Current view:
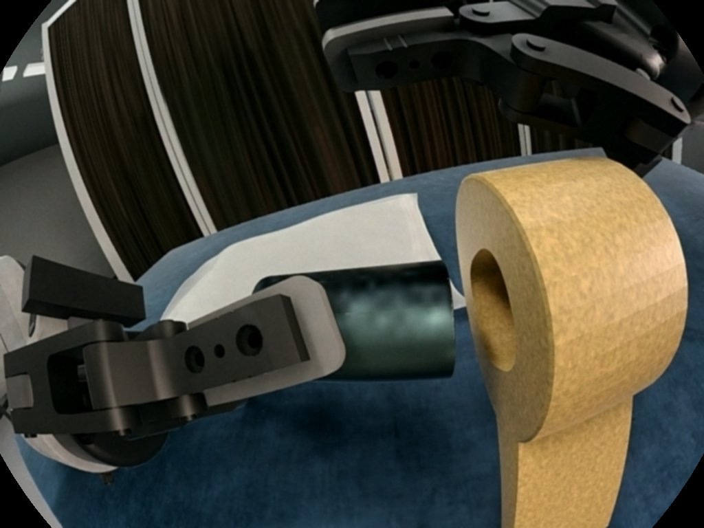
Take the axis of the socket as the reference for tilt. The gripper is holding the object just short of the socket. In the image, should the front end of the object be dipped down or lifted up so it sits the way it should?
up
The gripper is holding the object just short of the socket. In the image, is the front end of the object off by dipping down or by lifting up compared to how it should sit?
down
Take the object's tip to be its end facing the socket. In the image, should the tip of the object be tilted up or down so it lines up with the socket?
up
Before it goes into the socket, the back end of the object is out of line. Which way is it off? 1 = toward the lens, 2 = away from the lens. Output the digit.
1
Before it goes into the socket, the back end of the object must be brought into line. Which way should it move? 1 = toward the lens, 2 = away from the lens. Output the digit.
2
